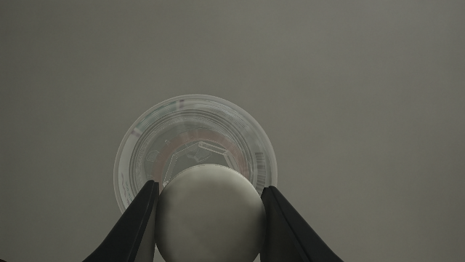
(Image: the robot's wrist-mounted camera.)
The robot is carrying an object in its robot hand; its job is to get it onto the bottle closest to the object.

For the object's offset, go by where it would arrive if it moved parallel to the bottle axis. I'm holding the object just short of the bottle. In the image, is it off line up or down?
down
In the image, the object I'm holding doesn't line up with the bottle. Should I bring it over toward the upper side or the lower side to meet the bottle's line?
upper
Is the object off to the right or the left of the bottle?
It's off to the right.
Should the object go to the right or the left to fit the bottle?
It should go to the left.
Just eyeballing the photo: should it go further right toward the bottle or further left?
It should go further left.
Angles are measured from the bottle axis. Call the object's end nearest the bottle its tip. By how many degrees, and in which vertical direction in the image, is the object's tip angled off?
4° up
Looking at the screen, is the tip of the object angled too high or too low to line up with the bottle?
Too high
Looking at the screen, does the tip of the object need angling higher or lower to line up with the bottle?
Lower
